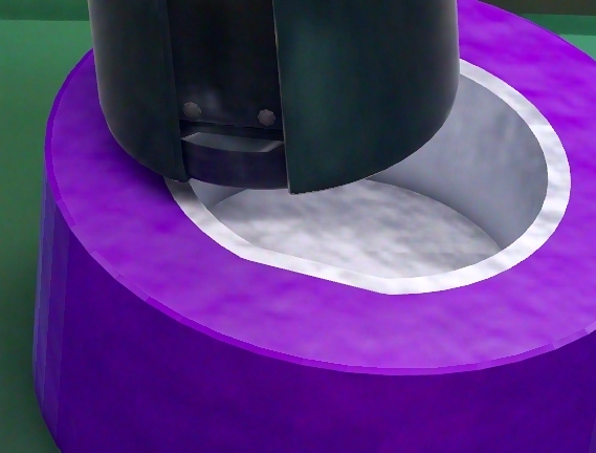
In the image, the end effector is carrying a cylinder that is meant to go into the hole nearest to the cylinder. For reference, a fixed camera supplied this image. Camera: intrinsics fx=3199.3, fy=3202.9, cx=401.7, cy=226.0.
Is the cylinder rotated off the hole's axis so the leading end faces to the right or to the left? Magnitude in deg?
9° right
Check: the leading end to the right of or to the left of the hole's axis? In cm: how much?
2.0 cm left
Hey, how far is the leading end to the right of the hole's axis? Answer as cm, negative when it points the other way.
-2.0
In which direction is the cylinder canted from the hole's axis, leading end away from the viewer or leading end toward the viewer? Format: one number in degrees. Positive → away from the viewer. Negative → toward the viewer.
-1
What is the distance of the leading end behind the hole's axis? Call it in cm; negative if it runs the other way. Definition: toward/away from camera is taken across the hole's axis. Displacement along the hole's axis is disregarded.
+0.5
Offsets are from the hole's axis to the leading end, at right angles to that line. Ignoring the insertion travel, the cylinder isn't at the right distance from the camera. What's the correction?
Bring it closer to the camera.
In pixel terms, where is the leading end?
[280, 94]
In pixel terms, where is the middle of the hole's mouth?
[365, 158]
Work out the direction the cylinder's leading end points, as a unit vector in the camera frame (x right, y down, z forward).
[0.04, 0.79, 0.61]
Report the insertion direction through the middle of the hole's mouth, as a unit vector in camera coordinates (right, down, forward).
[-0.12, 0.77, 0.63]
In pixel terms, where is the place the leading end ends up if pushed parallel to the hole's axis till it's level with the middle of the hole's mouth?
[276, 132]
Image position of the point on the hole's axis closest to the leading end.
[370, 120]
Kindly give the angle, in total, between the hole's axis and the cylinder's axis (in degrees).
9
